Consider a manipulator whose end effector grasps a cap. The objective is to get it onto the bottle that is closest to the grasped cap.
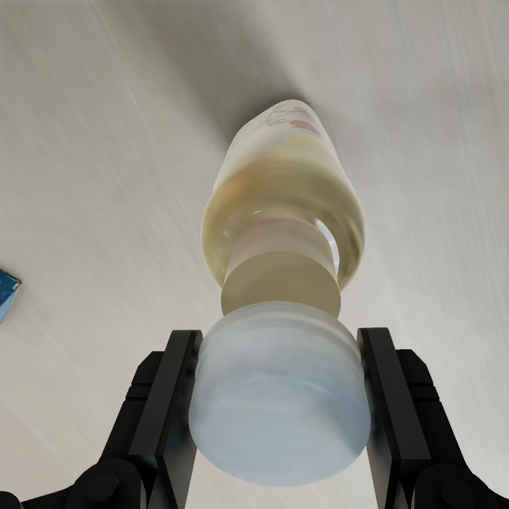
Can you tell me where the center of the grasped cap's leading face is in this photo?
(278, 365)
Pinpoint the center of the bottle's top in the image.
(280, 304)
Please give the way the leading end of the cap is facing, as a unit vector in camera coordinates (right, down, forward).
[0.06, -0.51, 0.86]
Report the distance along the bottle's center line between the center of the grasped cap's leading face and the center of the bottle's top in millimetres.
21.2 mm
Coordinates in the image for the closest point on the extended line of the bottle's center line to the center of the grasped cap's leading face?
(278, 352)
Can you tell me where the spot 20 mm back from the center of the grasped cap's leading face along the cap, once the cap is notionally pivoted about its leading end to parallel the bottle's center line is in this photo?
(277, 430)
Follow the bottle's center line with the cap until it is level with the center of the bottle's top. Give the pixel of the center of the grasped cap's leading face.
(280, 316)
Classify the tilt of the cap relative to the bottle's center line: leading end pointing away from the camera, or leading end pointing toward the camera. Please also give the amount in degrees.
Toward, 3°
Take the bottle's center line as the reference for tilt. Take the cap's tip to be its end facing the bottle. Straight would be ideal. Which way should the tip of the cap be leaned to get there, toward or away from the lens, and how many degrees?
Away from the lens, 3°
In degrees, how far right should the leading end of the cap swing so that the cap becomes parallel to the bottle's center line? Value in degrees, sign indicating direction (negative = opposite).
1
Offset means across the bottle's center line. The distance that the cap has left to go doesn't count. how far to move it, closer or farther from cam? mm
closer, 4.2 mm
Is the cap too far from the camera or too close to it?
Too far from the camera, by 4.2 mm.
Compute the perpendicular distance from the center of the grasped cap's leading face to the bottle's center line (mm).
4.2 mm
